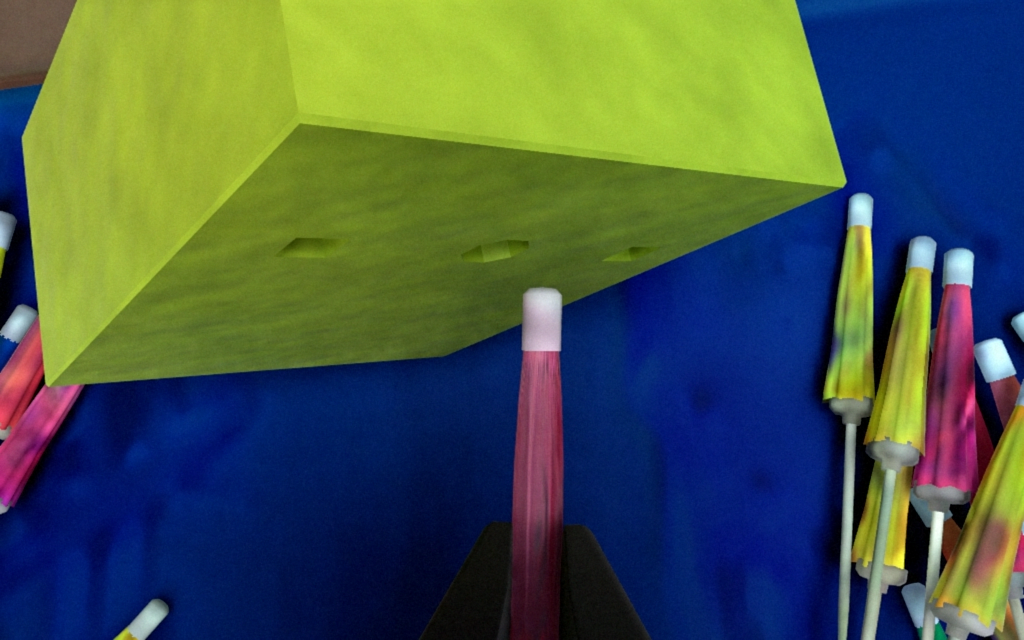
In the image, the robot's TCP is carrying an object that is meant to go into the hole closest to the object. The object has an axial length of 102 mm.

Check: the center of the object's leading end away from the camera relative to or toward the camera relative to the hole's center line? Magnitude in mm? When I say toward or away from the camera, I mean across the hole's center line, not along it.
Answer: 2 mm toward

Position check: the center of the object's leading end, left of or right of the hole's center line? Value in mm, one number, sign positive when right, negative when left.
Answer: 5

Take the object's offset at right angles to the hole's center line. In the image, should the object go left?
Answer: Yes

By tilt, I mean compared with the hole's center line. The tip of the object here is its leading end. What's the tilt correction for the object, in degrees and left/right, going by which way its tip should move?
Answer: 13° left

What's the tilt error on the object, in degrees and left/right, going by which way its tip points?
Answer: 13° right

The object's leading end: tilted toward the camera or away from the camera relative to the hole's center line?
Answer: Toward

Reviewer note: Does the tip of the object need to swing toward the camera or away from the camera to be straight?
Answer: The tip needs to swing 10° away from the camera.
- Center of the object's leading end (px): (542, 287)
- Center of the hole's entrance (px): (495, 251)
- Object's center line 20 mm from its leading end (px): (539, 440)
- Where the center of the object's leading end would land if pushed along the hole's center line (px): (532, 239)
